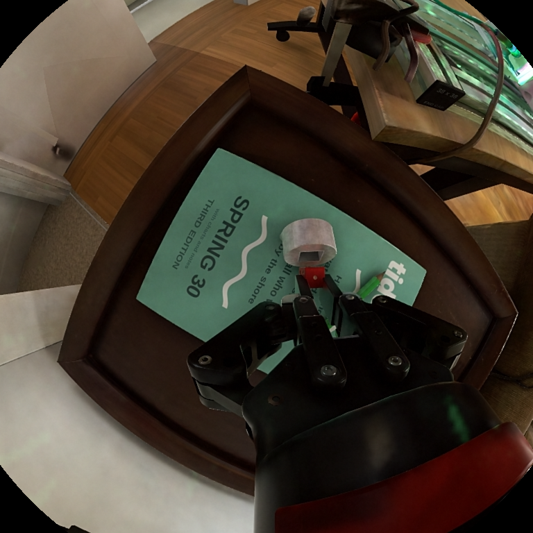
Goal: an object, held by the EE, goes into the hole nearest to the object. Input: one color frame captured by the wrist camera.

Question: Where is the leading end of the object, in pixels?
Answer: (311, 267)
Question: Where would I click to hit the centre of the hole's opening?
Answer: (310, 256)
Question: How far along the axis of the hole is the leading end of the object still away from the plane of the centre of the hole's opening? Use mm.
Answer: 4.3 mm
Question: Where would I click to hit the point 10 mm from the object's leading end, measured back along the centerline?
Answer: (311, 280)
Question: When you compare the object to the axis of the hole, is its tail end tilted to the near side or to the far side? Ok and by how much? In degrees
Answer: far side, 21.3 degrees
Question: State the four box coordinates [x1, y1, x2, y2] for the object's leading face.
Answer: [298, 266, 324, 267]
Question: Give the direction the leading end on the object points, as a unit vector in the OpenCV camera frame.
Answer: [-0.03, -1.00, 0.01]
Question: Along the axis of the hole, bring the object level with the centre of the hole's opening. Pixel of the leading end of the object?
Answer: (310, 261)
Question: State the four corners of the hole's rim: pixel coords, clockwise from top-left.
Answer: (300, 252), (323, 251), (319, 260), (298, 261)
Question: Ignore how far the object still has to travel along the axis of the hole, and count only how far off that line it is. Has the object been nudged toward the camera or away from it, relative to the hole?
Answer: Away from it
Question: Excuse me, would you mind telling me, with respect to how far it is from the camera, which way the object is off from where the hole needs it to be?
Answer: Too far from the camera
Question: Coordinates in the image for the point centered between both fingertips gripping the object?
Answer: (312, 286)
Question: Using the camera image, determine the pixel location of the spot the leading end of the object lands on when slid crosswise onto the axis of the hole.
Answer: (311, 262)
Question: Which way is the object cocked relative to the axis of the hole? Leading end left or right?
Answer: right
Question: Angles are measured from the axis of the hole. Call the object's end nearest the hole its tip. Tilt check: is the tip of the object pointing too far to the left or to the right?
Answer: right
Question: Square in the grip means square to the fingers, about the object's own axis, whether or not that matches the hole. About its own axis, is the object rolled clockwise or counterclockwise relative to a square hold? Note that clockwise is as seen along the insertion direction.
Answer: clockwise
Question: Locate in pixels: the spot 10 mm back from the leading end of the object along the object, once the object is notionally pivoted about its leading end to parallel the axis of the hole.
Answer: (313, 280)
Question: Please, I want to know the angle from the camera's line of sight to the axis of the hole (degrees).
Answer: 65.8 degrees
